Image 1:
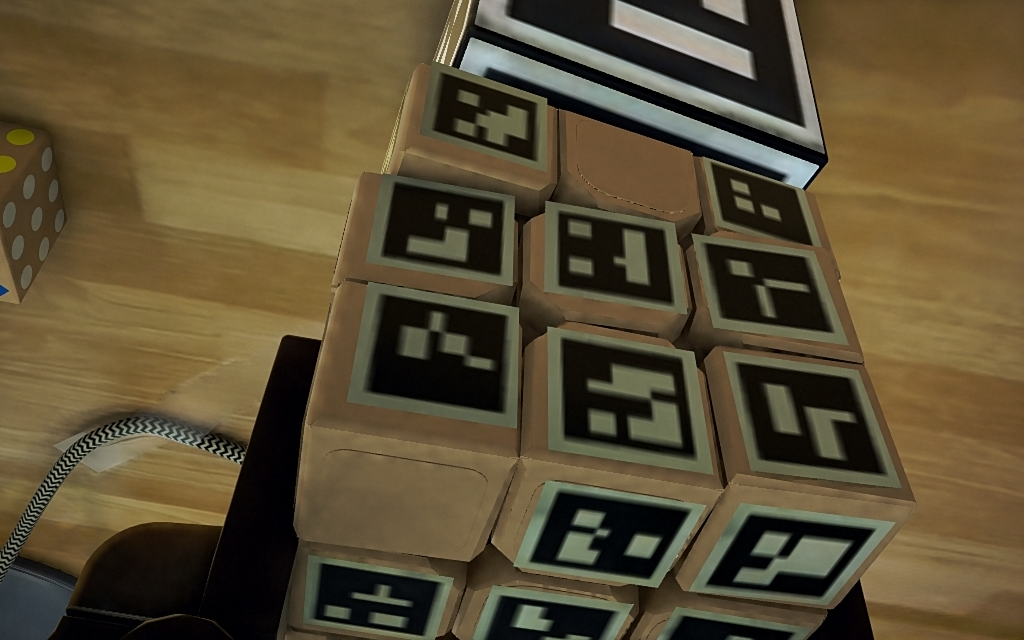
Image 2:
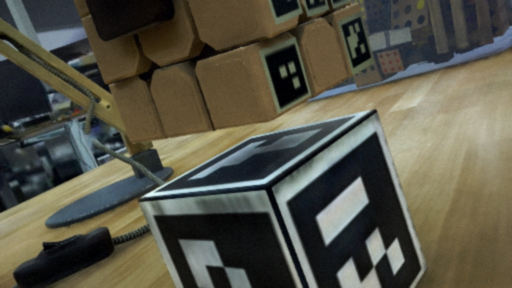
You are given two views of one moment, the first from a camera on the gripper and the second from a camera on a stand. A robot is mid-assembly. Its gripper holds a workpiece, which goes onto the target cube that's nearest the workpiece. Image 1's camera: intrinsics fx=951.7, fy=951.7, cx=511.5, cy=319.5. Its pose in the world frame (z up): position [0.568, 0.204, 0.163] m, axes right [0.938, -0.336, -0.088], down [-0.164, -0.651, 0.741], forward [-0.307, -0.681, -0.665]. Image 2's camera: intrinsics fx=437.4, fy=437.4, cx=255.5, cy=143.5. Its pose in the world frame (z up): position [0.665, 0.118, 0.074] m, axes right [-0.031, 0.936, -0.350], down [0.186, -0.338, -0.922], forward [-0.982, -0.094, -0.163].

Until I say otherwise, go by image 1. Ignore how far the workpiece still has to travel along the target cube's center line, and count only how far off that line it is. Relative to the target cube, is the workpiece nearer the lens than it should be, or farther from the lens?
Nearer
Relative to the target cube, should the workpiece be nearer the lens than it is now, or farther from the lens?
Farther
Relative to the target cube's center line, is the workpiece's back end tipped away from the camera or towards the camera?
towards
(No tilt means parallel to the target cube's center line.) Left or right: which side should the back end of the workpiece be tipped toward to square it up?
Left
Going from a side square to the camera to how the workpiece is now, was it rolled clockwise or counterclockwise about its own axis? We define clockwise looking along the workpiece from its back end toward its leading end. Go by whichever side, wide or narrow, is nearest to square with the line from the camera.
clockwise
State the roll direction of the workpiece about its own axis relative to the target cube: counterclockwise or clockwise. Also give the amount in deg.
counterclockwise, 1 degree
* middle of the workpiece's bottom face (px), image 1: [553, 276]
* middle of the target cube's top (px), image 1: [578, 231]
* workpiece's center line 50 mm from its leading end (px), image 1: [540, 574]
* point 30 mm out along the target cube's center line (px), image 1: [569, 376]
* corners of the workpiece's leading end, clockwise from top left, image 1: [418, 52], [827, 190], [649, 434], [328, 347]
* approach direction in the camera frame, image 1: [0.09, -0.74, 0.67]
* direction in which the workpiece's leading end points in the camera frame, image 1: [0.06, -0.70, 0.71]
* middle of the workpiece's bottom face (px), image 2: [255, 104]
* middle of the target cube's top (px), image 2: [256, 153]
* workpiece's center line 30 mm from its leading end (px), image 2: [224, 6]
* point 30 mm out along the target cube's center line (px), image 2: [221, 60]
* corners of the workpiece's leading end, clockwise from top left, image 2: [129, 145], [246, 93], [377, 64], [270, 125]
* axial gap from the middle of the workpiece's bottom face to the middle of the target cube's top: 14 mm
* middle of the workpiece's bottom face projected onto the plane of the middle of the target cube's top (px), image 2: [270, 147]
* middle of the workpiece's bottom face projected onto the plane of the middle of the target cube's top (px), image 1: [558, 212]
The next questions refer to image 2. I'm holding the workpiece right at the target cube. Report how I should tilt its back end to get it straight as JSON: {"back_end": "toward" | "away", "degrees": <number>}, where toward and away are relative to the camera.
{"back_end": "away", "degrees": 3}
